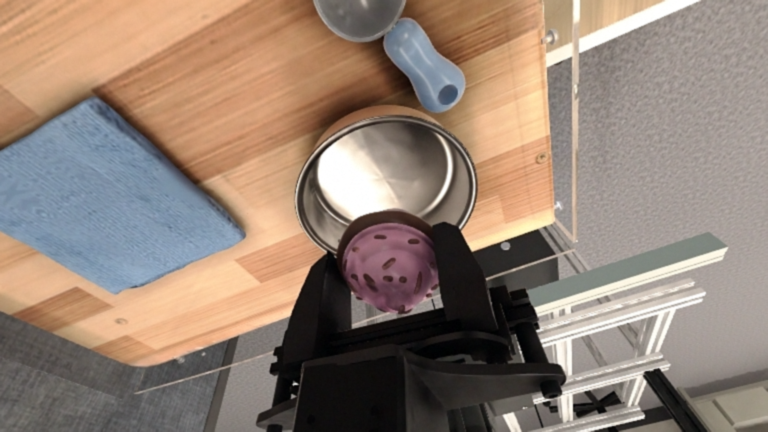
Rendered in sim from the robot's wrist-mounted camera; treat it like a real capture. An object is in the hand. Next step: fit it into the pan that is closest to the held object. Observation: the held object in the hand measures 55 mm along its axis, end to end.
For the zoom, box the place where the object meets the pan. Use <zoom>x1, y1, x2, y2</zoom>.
<zoom>240, 10, 560, 330</zoom>
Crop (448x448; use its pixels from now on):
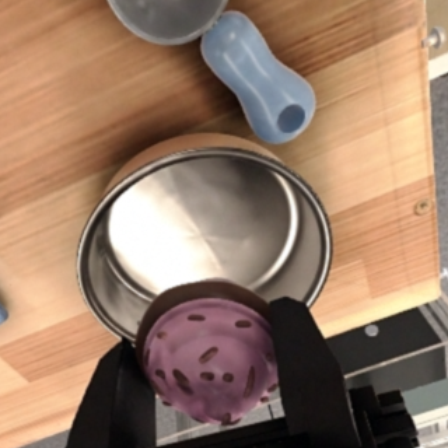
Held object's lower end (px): (216, 311)
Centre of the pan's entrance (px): (210, 271)
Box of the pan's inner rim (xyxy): [89, 158, 324, 352]
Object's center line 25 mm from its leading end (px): (212, 348)
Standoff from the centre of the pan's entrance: 10.0 mm
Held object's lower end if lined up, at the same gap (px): (213, 288)
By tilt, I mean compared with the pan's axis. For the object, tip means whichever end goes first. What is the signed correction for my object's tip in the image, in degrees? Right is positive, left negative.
-9°
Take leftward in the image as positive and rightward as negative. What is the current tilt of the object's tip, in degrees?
-9°
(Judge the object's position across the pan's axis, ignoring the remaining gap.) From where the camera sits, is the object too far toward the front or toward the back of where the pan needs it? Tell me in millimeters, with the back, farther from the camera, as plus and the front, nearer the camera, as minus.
+11.8 mm
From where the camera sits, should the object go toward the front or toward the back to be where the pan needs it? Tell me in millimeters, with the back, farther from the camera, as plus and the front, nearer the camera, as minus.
-11.8 mm
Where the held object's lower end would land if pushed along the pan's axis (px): (213, 294)
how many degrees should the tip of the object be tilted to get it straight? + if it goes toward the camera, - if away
+15°
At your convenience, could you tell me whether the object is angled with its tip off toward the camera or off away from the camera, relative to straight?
Away
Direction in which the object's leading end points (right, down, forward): [0.09, -0.45, 0.89]
